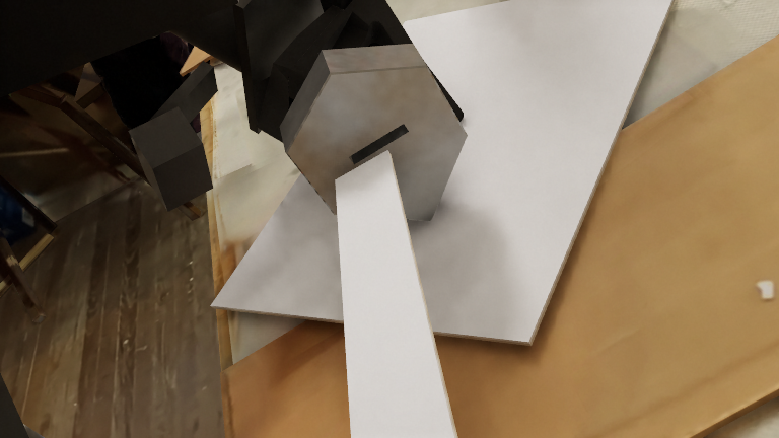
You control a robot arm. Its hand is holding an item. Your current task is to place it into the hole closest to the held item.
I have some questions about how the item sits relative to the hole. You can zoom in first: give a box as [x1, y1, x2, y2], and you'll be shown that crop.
[210, 60, 490, 340]
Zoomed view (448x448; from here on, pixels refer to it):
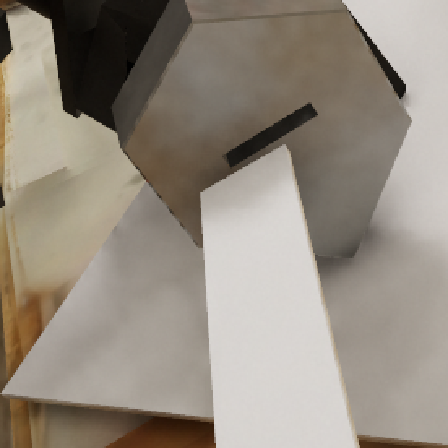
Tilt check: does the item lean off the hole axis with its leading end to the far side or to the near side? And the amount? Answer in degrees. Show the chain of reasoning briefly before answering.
If it were straight, the item would be seen about 33° from end-on
It's seen about 22° from end-on
Its tail end leans 33 - 22 = 11° to the near side, so its leading end points to the far side
Answer: 11 deg to the far side
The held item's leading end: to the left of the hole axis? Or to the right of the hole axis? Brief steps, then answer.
Leading end at [244, 172], hole at [270, 135]
Gap along the axis ≈ 13.1 mm
Pushed straight in, it lands at [234, 145]
Its miss has a component of 36.5 px left
Scale that way ≈ 4.03 px/mm
Offset = 36.5 / 4.03 = 9.1 mm
Answer: Left
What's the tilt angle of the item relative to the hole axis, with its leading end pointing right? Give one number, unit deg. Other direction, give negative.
4
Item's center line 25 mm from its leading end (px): [250, 214]
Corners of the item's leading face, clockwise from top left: [200, 192], [284, 144], [289, 151], [205, 199]
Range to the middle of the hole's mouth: 32.1 cm
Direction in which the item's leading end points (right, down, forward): [-0.09, -0.44, 0.90]
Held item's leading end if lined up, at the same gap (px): [281, 161]
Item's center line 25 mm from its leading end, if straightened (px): [265, 228]
